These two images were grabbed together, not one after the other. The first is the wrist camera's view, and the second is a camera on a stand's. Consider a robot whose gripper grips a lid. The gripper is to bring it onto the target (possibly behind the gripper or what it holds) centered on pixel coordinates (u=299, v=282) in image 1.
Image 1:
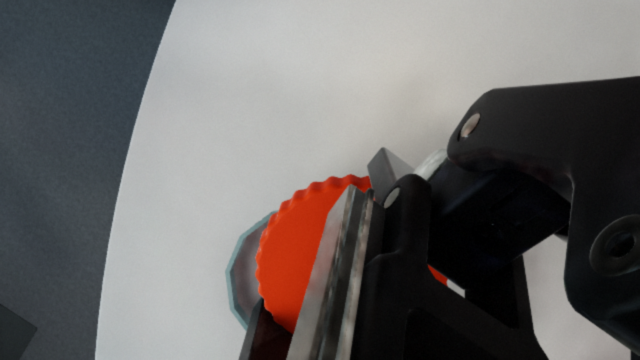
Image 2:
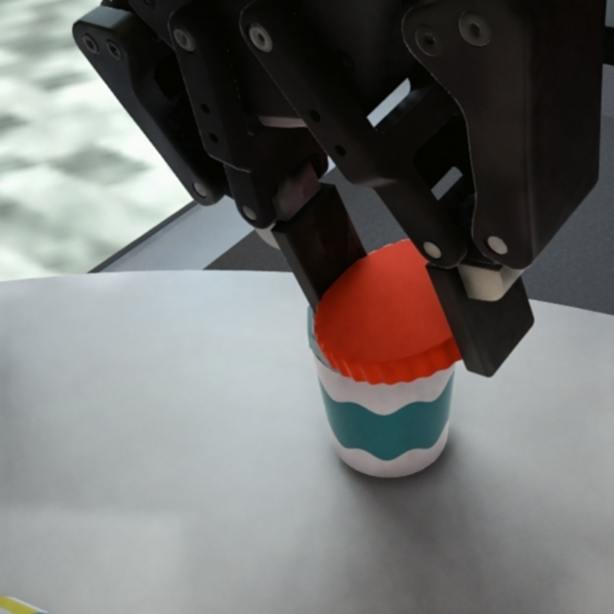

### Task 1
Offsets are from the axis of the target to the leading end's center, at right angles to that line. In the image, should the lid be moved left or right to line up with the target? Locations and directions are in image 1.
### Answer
Left
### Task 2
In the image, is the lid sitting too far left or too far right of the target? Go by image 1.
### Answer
Right
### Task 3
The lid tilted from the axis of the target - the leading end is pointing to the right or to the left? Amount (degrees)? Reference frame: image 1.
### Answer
1 deg left
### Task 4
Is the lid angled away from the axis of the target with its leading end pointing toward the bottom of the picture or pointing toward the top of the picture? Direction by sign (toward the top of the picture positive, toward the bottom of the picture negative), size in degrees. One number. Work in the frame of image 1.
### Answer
17
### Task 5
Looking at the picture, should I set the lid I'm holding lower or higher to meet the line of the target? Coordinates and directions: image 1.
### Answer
lower
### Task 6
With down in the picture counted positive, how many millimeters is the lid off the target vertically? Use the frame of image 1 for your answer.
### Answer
-9.1 mm
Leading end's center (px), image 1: (351, 261)
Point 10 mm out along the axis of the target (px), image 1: (295, 291)
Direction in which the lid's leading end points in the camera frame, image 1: [0.03, -0.33, 0.94]
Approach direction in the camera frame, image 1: [0.05, -0.04, 1.00]
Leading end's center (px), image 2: (410, 316)
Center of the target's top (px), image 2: (382, 313)
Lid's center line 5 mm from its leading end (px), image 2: (405, 302)
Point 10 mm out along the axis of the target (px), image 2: (380, 287)
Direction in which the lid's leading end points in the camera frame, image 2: [0.38, 0.73, 0.57]
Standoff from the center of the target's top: 12.3 mm
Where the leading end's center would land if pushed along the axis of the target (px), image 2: (411, 349)
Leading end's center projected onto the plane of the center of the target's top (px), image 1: (351, 253)
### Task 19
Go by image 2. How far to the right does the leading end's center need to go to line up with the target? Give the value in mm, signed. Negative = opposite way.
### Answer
-8.0
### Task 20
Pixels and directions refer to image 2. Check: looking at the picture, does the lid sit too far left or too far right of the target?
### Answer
Too far right
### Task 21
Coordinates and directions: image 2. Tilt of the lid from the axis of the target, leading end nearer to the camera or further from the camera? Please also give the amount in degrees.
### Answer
0 deg
